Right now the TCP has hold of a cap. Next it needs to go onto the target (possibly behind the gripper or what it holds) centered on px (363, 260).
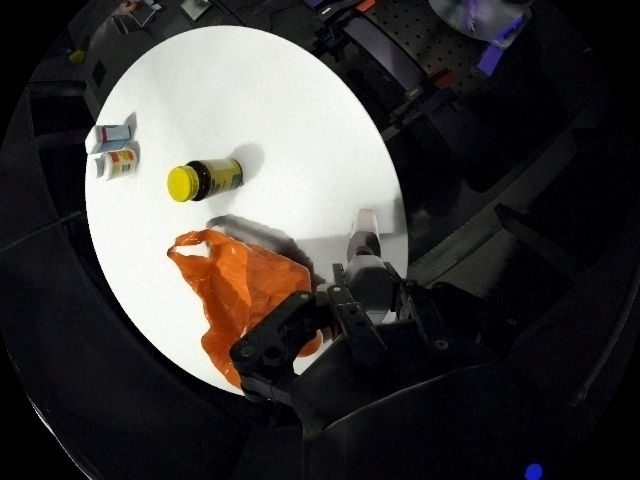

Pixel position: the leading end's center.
[363, 284]
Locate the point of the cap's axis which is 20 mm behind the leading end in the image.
[369, 299]
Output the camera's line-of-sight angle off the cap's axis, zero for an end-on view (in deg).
31°
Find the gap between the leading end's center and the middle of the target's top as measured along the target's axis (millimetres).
42 mm
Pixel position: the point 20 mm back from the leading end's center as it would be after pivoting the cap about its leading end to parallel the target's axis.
[362, 301]
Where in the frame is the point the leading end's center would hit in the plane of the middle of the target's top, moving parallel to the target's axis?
[365, 259]
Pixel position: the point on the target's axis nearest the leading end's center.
[360, 285]
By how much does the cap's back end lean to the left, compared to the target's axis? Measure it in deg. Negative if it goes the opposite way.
-13
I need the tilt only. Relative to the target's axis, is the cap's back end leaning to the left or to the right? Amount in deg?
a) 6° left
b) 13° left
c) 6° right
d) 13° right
d
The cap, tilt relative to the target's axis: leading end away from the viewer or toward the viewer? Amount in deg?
Away, 4°
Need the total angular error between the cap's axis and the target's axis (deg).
14°
